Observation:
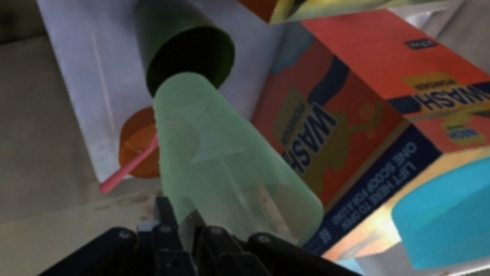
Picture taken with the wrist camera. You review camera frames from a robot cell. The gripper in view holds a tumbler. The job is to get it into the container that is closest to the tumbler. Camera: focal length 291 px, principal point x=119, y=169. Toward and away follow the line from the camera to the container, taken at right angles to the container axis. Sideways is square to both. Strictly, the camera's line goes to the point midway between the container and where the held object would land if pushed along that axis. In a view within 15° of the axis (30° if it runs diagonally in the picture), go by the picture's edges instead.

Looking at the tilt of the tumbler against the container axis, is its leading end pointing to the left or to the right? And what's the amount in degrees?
0 degrees
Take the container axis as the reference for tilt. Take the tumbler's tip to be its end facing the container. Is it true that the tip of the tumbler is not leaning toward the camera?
Yes
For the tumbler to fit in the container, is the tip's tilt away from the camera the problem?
Yes
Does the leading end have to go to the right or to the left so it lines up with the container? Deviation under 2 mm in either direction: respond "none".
Right
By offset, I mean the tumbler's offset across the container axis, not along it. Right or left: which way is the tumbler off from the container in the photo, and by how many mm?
Left, 16.9 mm
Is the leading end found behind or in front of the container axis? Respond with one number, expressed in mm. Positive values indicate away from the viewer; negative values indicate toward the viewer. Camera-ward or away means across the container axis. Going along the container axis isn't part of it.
17.7
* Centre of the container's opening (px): x=190, y=70
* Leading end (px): x=182, y=99
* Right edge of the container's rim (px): x=232, y=45
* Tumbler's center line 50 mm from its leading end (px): x=197, y=132
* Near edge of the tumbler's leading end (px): x=169, y=76
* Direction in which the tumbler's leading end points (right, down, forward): [-0.07, -0.67, 0.74]
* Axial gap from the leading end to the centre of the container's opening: 7.7 mm
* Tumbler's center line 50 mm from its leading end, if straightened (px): x=202, y=139
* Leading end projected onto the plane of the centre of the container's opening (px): x=179, y=94
